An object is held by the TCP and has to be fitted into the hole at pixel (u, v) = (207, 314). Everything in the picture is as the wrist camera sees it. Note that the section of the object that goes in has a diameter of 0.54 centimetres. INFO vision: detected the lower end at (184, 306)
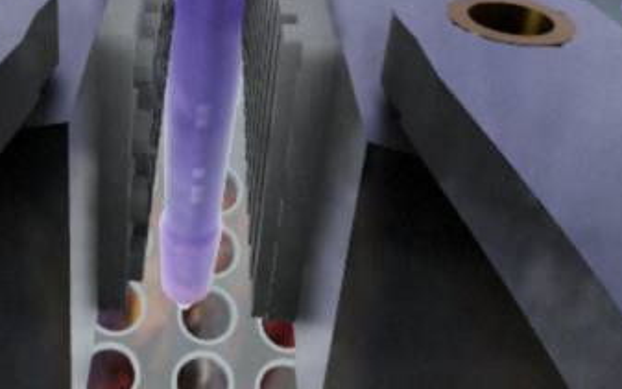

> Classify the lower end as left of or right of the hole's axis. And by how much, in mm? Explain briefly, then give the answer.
Lower end at (184, 306), hole at (207, 314)
Gap along the axis ≈ 4.3 mm
Pushed straight in, it lands at (182, 310)
Its miss has a component of 24.8 px left
Scale that way ≈ 4.42 px/mm
Offset = 24.8 / 4.42 = 5.6 mm
Answer: left, 5.6 mm

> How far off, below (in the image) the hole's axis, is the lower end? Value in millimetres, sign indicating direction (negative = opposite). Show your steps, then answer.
Lower end at (184, 306), hole at (207, 314)
Gap along the axis ≈ 4.3 mm
Pushed straight in, it lands at (182, 310)
Its miss has a component of 3.3 px up in the image
Scale that way ≈ 4.45 px/mm
Offset = 3.3 / 4.45 = 0.7 mm
Answer: -0.7

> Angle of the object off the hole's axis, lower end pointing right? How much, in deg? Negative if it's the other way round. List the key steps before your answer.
Lower end at (184, 306)
50 mm back along its center line: (192, 210)
If it were straight, that would be at (215, 244)
The difference has a component of 22.1 px left
At about 5.78 px/mm, that's 22.1 / 5.78 = 3.8 mm
Its top leans asin(3.8 / 50) = 4° that way, so its lower end points right
Answer: 4

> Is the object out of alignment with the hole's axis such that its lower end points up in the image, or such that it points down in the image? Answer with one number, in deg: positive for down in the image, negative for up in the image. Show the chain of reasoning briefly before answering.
Lower end at (184, 306)
50 mm back along its center line: (192, 210)
If it were straight, that would be at (215, 244)
The difference has a component of 35.1 px up in the image
At about 5.6 px/mm, that's 35.1 / 5.6 = 6.3 mm
Its top leans asin(6.3 / 50) = 7° that way, so its lower end points down in the image
Answer: 7

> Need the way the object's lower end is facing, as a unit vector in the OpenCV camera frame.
[-0.02, 0.51, 0.86]
